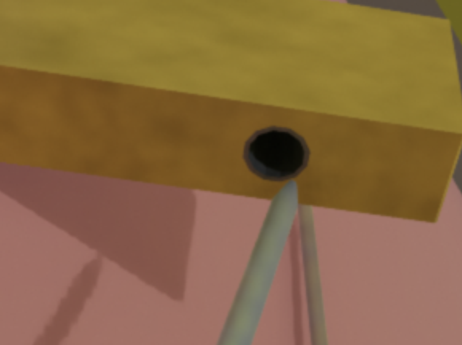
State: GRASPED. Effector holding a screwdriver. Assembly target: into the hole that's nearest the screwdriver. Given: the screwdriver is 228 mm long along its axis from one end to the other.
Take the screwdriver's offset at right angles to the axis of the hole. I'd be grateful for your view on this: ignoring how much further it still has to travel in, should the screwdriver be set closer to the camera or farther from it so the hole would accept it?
closer

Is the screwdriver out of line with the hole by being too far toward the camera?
No

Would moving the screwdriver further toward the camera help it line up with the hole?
Yes

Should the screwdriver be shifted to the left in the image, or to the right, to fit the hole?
It should be shifted to the left.

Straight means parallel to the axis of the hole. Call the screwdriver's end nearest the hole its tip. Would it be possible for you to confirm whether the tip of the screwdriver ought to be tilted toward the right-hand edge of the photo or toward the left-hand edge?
It ought to be tilted toward the left-hand edge.

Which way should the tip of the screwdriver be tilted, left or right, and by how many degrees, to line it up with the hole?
Left, 8 degrees

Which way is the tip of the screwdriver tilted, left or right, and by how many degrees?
Right, 8 degrees

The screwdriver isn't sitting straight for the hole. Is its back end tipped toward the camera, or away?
Toward
